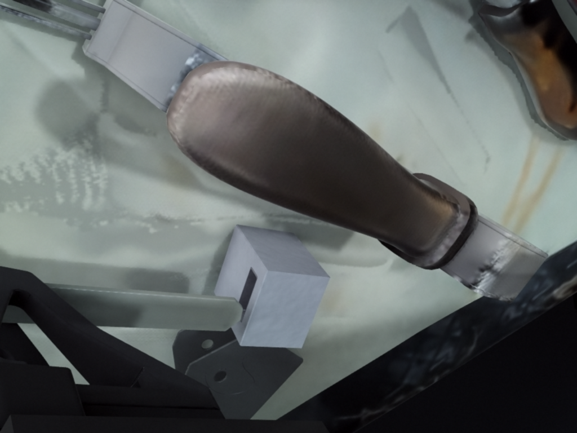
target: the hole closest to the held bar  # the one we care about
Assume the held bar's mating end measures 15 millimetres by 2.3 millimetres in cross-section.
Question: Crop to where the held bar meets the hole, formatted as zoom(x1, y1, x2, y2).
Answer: zoom(80, 160, 310, 390)
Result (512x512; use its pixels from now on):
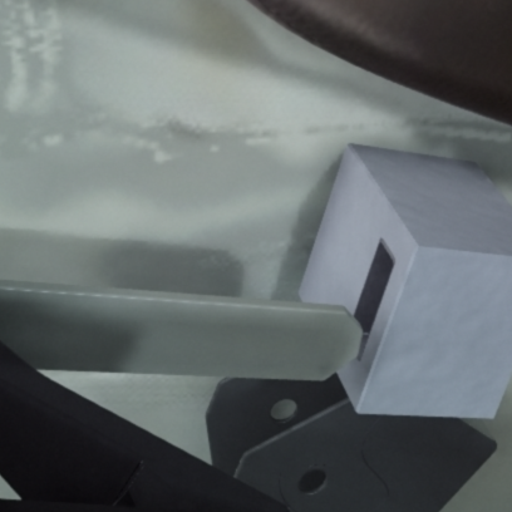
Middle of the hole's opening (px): (370, 299)
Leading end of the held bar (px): (359, 343)
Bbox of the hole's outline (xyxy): [347, 240, 394, 358]
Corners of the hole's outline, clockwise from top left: (380, 240), (394, 262), (360, 358), (347, 334)
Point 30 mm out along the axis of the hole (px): (212, 286)
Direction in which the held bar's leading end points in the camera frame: [0.85, 0.14, 0.50]
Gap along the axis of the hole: 5.7 mm
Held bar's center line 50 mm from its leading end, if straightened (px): (65, 324)
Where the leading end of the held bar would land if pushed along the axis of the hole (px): (389, 345)
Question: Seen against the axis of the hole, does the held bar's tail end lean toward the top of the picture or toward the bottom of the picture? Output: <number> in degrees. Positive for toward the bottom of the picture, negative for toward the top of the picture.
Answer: 0
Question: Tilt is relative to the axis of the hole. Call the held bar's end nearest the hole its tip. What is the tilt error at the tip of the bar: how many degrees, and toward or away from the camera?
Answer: 2° away from the camera
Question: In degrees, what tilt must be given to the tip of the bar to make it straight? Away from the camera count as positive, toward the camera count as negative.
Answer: -2°
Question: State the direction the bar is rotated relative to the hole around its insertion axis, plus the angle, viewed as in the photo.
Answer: clockwise, 4°
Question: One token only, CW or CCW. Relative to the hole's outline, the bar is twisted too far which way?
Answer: CW
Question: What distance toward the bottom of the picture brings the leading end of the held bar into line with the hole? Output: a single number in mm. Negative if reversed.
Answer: -7.9
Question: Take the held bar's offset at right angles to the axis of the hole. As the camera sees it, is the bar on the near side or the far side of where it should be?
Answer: the near side
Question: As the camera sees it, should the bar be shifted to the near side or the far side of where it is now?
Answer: the far side
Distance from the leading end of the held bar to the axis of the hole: 12.5 mm
